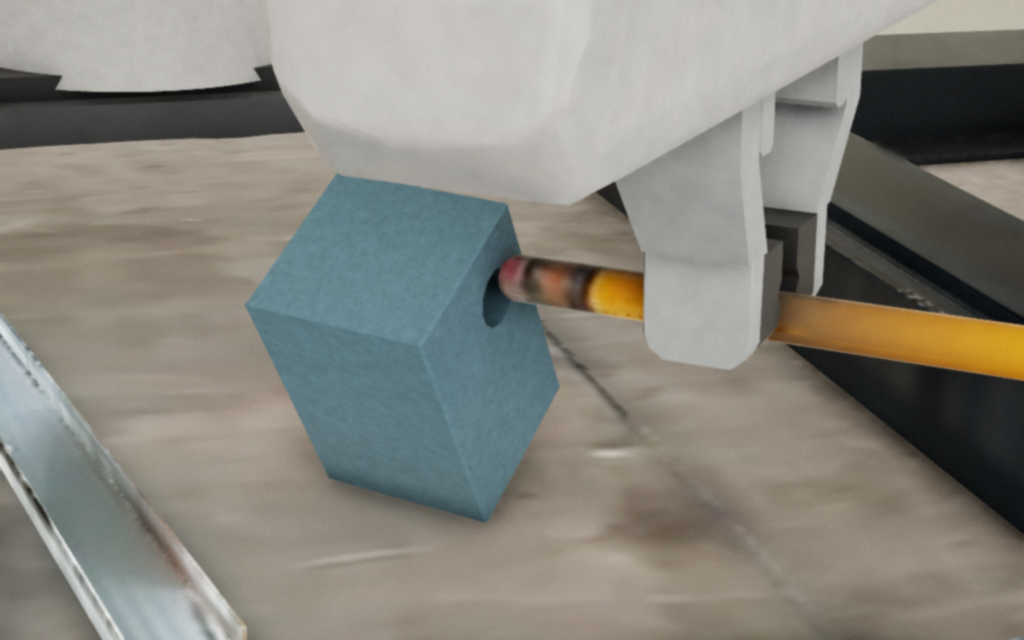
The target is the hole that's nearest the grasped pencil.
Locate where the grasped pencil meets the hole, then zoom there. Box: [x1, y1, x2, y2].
[450, 200, 670, 420]
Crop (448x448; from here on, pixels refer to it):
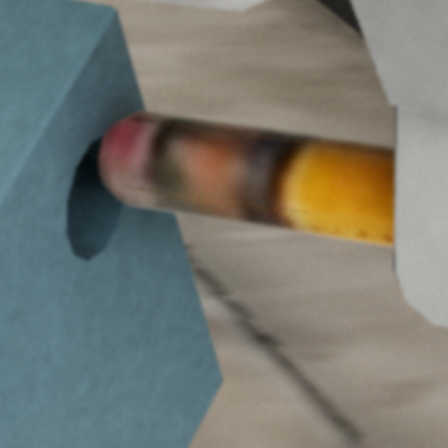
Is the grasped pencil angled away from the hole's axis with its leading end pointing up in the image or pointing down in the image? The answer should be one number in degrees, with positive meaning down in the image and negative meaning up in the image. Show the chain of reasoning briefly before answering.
Leading end at x=114, y=155
20 mm back along its center line: x=323, y=186
If it were straight, that would be at x=324, y=199
The difference has a component of 12.6 px up in the image
At about 11.85 px/mm, that's 12.6 / 11.85 = 1.1 mm
Its back end leans asin(1.1 / 20) = 3° that way, so its leading end points down in the image
Final answer: 3
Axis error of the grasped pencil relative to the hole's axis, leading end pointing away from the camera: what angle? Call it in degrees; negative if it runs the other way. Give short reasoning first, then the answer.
If it were straight, the grasped pencil would be seen about 65° from end-on
It's seen about 63° from end-on
Its back end leans 65 - 63 = 2° towards the camera, so its leading end points away from the camera
Final answer: 2
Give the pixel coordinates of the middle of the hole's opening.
x=96, y=197
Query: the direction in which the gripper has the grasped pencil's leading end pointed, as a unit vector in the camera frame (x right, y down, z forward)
[-0.88, -0.14, 0.45]
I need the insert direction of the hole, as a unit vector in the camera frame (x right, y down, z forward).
[-0.89, -0.20, 0.42]
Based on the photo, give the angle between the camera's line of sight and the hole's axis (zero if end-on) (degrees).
65°
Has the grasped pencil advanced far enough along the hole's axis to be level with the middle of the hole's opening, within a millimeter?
yes
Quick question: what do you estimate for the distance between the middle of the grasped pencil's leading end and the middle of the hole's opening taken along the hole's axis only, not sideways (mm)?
0.5 mm
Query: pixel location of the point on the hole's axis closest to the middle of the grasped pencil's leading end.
x=102, y=198
